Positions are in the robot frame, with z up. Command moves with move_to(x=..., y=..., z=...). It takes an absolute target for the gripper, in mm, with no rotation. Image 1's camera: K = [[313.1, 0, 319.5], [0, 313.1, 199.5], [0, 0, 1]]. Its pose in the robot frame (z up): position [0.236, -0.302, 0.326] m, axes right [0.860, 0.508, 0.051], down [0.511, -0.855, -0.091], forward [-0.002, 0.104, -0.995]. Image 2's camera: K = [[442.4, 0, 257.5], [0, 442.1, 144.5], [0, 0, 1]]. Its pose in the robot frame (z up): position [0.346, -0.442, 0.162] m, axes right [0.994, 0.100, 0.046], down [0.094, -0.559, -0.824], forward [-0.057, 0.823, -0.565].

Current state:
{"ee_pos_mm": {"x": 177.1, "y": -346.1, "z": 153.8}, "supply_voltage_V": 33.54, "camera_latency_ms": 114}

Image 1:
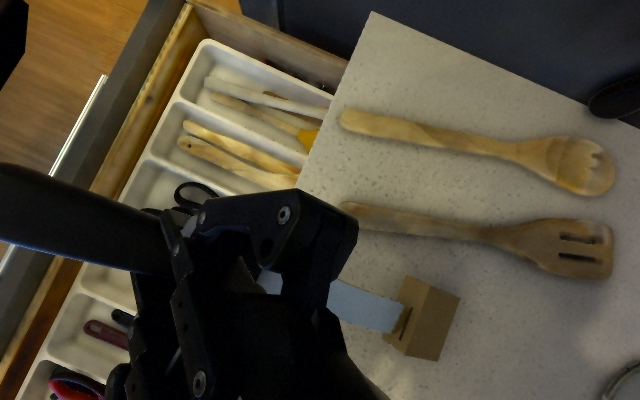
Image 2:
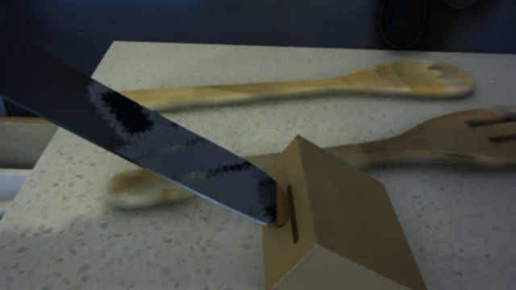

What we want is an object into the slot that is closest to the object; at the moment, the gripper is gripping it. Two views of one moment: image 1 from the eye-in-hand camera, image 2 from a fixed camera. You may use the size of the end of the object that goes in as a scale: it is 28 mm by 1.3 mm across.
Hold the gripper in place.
move_to(x=177.1, y=-346.1, z=153.8)
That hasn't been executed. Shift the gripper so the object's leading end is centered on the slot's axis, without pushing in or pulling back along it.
move_to(x=177.6, y=-347.7, z=154.3)
